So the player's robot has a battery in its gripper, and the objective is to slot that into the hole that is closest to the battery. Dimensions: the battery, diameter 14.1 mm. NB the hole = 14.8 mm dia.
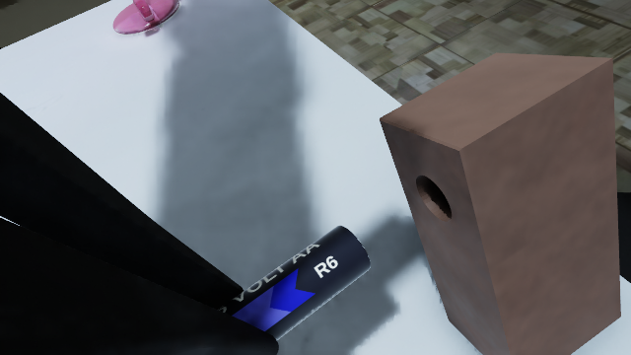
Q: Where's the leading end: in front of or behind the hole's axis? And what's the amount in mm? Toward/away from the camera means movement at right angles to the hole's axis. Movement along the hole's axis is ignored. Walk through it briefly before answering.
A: Leading end at [354, 246], hole at [433, 198]
Gap along the axis ≈ 25.7 mm
Pushed straight in, it lands at [432, 198]
Its miss has a component of 0.4 px away from the viewer
Scale that way ≈ 1.4 px/mm
Offset = 0.4 / 1.4 = 0.3 mm
Answer: 0.3 mm behind
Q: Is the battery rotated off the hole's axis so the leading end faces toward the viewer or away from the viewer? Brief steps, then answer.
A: If it were straight, the battery would be seen about 81° from end-on
It's seen about 72° from end-on
Its tail end leans 81 - 72 = 9° toward the viewer, so its leading end points away from the viewer
Answer: away
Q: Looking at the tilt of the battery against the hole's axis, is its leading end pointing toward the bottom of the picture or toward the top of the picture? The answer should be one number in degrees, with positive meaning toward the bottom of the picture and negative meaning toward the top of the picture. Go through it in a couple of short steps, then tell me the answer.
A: Leading end at [354, 246]
30 mm back along its center line: [259, 316]
If it were straight, that would be at [255, 307]
The difference has a component of 9.2 px toward the bottom of the picture
At about 4.14 px/mm, that's 9.2 / 4.14 = 2.2 mm
Its tail end leans asin(2.2 / 30) = 4° that way, so its leading end points toward the top of the picture
Answer: -4
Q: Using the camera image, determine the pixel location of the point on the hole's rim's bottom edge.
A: [448, 221]
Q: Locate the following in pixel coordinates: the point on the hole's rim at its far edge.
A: [424, 203]
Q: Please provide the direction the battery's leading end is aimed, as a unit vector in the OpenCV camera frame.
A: [0.80, -0.51, 0.32]
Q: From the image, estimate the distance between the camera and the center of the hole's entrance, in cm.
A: 11.1 cm
